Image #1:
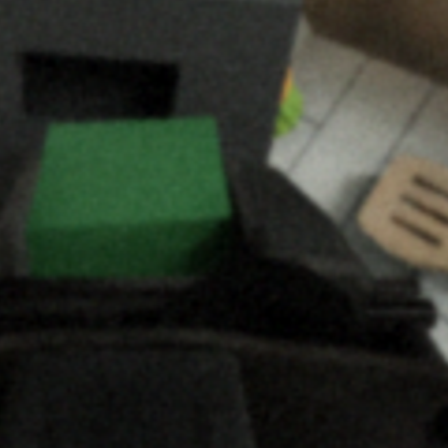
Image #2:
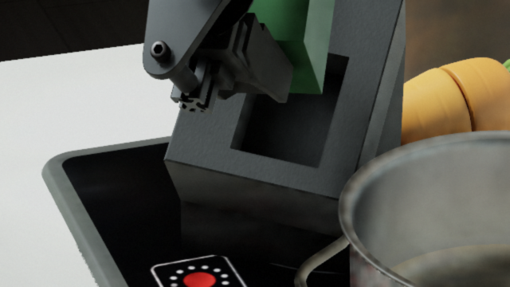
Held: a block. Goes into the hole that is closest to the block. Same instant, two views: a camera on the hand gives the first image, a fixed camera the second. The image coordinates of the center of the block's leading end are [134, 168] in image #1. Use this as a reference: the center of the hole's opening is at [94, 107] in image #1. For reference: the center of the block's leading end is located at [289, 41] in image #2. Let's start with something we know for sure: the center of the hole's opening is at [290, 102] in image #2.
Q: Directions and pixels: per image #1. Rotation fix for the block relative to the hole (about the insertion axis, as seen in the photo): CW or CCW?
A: CW

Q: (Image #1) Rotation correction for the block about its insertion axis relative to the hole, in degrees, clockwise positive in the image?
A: +8

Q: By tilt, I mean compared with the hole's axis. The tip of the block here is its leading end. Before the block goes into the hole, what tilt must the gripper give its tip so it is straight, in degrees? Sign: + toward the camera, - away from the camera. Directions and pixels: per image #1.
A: +5°

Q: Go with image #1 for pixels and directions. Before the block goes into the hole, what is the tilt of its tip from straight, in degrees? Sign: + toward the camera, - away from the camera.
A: -5°

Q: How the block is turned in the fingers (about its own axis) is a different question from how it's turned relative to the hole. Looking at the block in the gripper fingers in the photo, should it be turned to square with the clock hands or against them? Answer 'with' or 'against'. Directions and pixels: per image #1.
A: with

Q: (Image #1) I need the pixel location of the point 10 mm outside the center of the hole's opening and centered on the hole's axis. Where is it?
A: [92, 130]

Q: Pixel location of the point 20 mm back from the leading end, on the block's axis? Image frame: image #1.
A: [133, 222]

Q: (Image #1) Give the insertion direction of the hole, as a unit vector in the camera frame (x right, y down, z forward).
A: [-0.07, -0.49, 0.87]

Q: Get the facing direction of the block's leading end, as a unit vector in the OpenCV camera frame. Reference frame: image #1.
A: [-0.08, -0.41, 0.91]

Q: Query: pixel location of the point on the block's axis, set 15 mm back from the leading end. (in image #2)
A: [281, 19]

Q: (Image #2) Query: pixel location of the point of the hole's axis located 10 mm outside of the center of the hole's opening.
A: [287, 90]

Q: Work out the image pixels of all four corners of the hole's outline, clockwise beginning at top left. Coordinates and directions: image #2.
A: [263, 38], [349, 57], [318, 168], [229, 148]

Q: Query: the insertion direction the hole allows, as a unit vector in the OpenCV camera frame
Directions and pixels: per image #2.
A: [0.10, 0.37, 0.92]

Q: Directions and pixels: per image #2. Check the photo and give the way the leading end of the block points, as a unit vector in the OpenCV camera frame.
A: [0.19, 0.39, 0.90]

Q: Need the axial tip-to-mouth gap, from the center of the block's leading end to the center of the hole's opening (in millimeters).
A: 25.3

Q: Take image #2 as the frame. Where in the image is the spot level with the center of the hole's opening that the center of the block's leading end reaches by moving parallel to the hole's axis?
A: [295, 73]

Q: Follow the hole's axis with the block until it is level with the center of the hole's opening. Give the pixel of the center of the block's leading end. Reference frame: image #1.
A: [136, 107]
